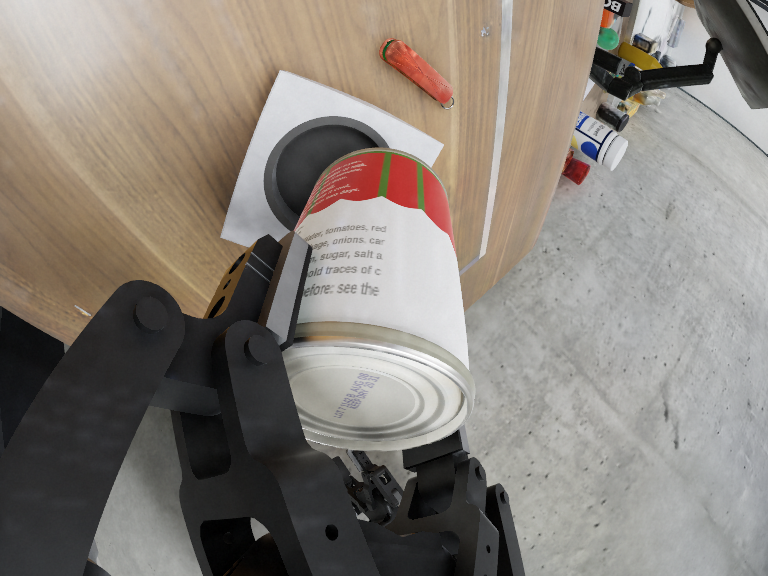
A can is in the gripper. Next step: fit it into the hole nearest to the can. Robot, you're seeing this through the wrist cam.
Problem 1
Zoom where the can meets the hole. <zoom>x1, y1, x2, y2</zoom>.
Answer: <zoom>220, 0, 690, 470</zoom>
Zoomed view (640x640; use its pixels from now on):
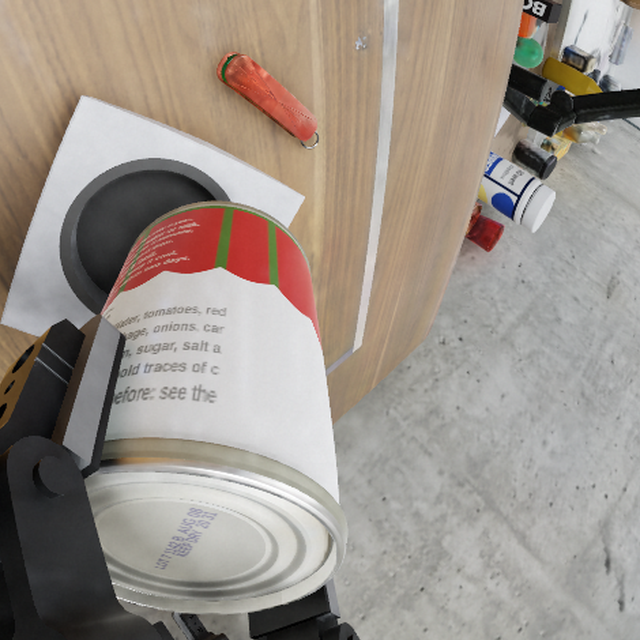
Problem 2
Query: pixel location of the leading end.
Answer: [217, 287]
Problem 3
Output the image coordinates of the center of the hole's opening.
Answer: [151, 249]
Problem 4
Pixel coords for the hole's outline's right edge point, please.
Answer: [231, 233]
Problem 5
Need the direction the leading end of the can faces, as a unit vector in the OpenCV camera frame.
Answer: [0.07, -0.70, 0.71]
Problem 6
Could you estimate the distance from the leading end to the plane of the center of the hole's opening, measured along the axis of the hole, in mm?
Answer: 40.6 mm
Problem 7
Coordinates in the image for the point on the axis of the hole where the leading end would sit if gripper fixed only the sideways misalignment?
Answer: [151, 282]
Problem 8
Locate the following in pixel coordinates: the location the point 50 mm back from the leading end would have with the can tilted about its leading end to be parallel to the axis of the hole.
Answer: [242, 358]
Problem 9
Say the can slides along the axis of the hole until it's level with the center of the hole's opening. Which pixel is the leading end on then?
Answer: [205, 253]
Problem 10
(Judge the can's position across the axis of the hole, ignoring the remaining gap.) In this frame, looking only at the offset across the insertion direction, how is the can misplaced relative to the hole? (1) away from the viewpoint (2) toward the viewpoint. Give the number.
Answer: 1
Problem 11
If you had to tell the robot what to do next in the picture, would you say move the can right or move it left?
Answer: I'd say move it left.
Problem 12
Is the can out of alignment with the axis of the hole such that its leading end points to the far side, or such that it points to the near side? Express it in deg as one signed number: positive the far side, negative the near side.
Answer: -8
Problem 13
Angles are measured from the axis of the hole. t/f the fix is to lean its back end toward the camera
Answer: true
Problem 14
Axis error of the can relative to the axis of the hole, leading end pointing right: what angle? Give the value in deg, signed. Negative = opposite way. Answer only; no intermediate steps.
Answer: 13
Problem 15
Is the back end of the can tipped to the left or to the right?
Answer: left
